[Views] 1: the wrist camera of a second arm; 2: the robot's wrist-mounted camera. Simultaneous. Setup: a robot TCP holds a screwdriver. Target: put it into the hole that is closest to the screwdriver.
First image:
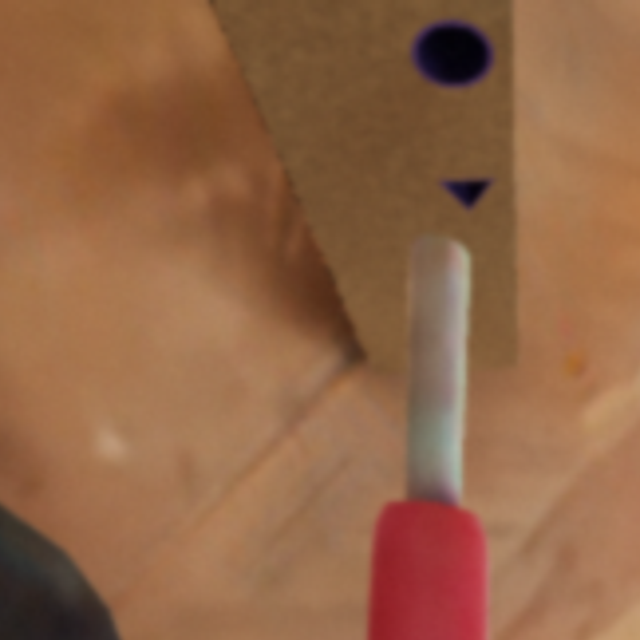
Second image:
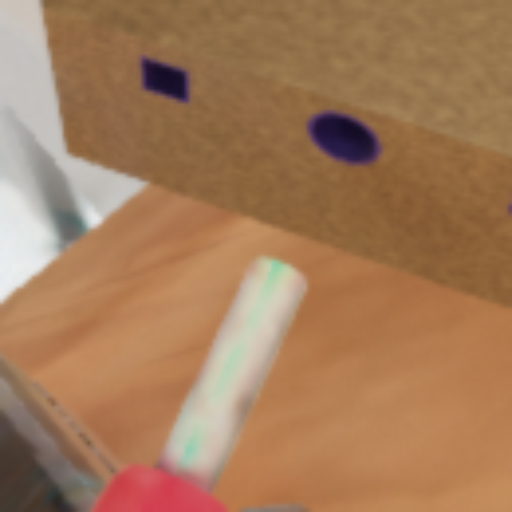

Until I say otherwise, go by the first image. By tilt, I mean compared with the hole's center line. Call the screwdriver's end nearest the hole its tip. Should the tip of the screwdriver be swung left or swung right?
It should be swung left.

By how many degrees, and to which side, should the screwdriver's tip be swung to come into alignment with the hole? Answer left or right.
8.1 degrees, left

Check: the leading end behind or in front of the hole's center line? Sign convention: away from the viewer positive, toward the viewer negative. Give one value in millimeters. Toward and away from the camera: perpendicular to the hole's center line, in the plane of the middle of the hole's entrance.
-0.6

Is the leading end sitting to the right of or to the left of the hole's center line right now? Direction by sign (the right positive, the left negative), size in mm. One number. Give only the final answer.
-3.7

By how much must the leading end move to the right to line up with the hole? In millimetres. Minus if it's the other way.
3.7
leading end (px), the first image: [439, 251]
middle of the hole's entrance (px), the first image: [452, 55]
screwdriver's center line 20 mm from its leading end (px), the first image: [434, 425]
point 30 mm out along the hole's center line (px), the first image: [475, 339]
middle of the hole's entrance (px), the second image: [343, 138]
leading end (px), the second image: [280, 272]
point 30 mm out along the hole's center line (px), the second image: [255, 320]
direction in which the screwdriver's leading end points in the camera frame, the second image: [0.45, -0.80, 0.39]
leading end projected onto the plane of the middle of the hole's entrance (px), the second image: [337, 153]
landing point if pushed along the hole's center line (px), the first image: [422, 51]
